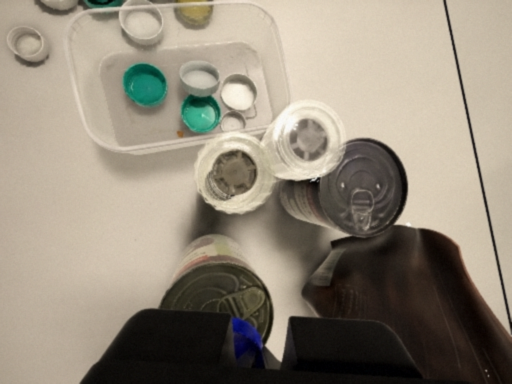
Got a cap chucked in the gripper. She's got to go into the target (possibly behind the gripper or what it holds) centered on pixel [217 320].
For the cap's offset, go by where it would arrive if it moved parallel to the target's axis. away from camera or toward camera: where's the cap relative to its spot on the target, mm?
away from camera, 10.5 mm
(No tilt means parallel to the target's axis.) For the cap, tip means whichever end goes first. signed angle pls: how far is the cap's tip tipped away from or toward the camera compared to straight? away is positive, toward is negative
-10.0°
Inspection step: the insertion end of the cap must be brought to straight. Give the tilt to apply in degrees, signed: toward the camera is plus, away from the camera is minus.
-10.0°
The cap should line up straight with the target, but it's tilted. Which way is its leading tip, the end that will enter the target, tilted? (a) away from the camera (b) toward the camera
b
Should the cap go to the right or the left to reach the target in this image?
The left
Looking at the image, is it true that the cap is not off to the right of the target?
No
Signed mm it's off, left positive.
-5.8 mm
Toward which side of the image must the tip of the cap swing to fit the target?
Left
